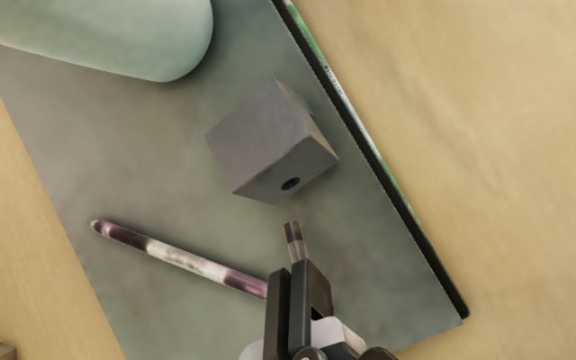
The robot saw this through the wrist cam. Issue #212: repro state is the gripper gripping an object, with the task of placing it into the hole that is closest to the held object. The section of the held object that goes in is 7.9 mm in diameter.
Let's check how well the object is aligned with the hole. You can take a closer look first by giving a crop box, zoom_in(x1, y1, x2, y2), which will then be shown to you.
zoom_in(230, 160, 330, 260)
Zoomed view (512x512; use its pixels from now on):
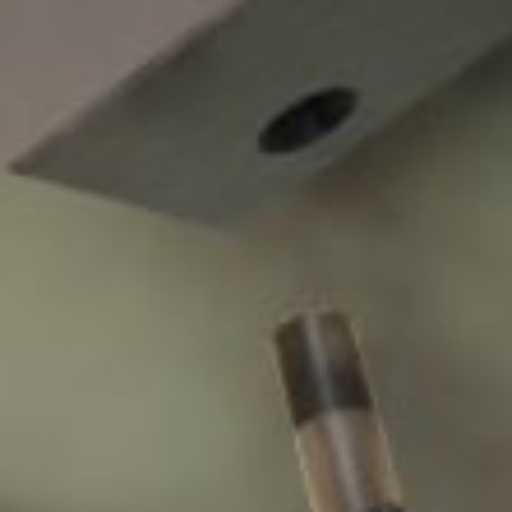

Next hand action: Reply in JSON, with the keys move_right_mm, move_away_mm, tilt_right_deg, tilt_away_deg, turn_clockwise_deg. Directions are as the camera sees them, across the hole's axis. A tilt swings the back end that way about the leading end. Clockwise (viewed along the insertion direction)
{"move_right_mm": 9.1, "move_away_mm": -6.0, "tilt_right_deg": 12, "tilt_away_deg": 6, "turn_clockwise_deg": 0}

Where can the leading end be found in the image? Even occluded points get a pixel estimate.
[308, 321]

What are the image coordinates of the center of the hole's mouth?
[308, 121]

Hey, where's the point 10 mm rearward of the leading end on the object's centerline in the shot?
[335, 422]

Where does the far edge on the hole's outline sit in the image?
[317, 140]

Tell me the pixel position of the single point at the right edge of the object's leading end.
[349, 309]

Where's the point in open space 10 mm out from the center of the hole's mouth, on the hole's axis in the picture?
[358, 209]

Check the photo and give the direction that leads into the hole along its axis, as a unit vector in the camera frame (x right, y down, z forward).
[-0.46, -0.80, 0.39]

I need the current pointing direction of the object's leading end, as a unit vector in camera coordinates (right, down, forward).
[-0.24, -0.84, 0.48]

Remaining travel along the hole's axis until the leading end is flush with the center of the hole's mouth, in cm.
1.5 cm

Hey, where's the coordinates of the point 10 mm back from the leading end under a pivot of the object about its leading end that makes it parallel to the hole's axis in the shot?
[359, 415]

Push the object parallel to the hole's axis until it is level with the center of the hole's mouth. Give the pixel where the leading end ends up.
[236, 188]
